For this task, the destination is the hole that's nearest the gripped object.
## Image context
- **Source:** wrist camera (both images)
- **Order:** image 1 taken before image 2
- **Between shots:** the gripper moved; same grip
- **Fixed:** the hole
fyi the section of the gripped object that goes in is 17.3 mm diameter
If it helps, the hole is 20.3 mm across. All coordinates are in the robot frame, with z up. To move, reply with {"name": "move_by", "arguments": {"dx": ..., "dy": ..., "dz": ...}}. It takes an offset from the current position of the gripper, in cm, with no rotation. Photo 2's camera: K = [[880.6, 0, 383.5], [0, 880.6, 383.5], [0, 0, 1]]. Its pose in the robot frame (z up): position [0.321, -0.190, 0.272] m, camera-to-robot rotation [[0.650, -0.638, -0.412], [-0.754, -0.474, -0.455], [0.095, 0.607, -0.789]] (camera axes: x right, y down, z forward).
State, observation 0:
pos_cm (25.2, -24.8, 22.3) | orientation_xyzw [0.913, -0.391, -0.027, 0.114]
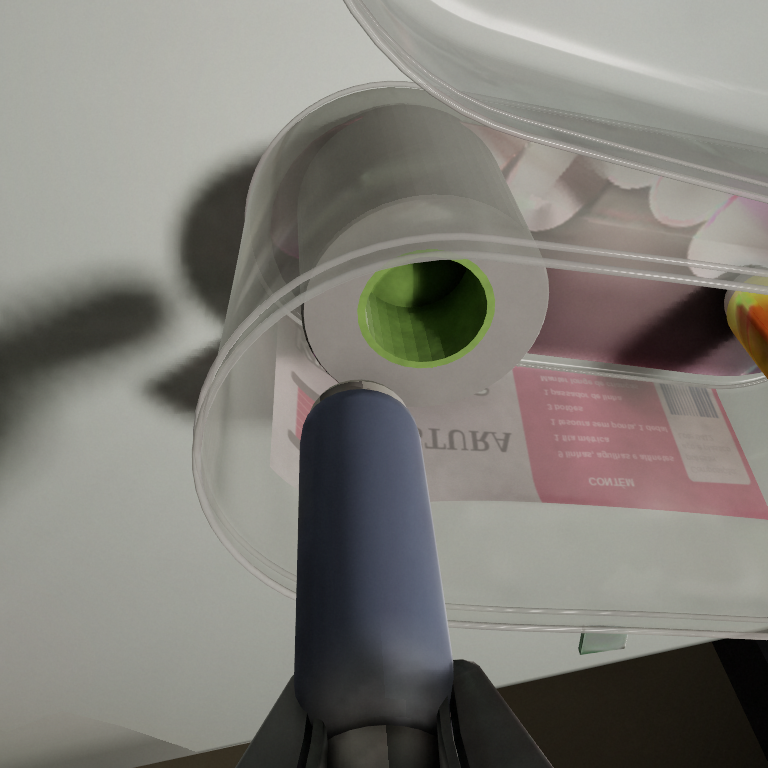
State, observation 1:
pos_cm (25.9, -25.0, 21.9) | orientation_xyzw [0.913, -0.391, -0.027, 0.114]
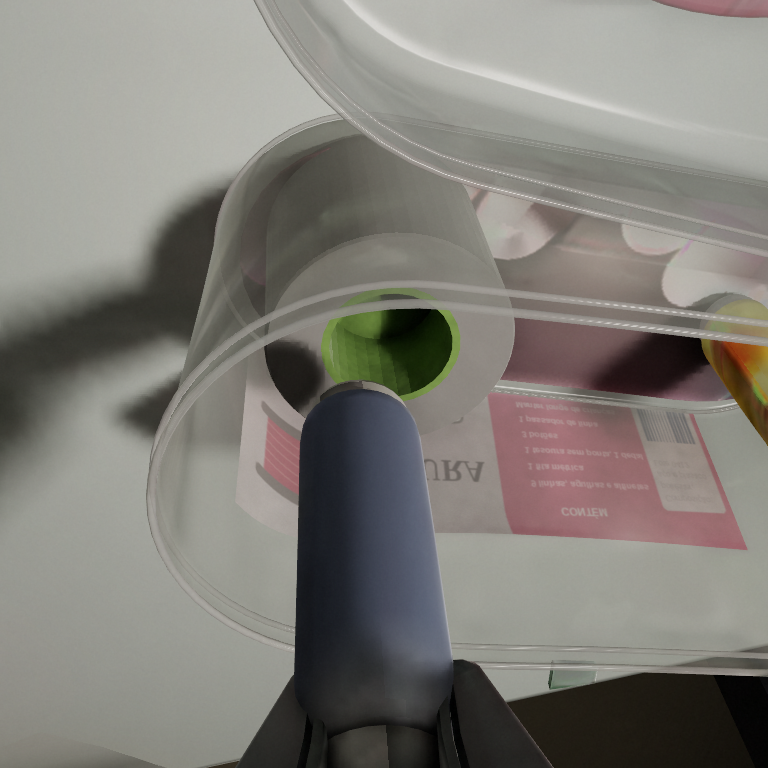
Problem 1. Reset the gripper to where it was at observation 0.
{"name": "move_by", "arguments": {"dx": -0.7, "dy": 0.2, "dz": 0.4}}

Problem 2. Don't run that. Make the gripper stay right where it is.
{"name": "move_by", "arguments": {"dx": 0.0, "dy": 0.0, "dz": 0.0}}

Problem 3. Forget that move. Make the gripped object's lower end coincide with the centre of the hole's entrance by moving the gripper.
{"name": "move_by", "arguments": {"dx": 0.4, "dy": -0.5, "dz": -1.8}}
